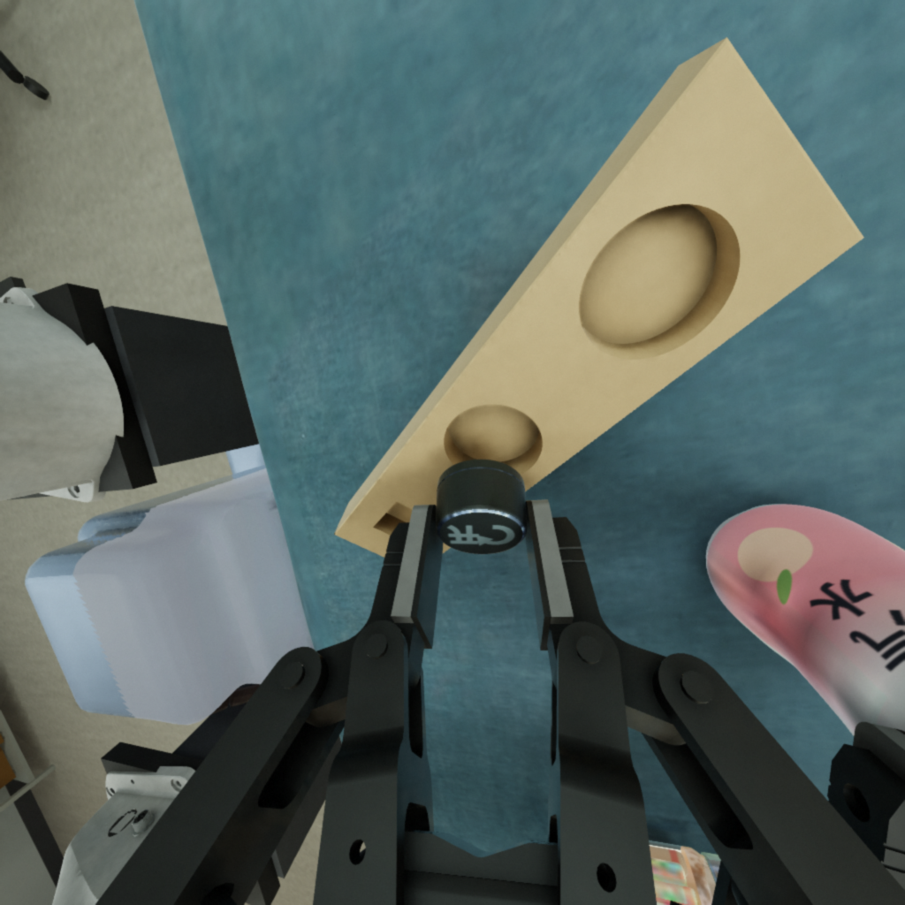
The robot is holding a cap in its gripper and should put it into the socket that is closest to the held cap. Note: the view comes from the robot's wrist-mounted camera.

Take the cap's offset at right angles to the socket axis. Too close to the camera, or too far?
Too far.
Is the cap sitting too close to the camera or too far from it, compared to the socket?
Too far
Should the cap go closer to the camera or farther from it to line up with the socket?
Closer
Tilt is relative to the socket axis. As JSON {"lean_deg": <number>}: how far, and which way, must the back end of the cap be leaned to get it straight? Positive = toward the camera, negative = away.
{"lean_deg": 6.4}
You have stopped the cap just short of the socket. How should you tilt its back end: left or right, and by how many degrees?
Left, 4.1°
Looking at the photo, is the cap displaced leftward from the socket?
Yes
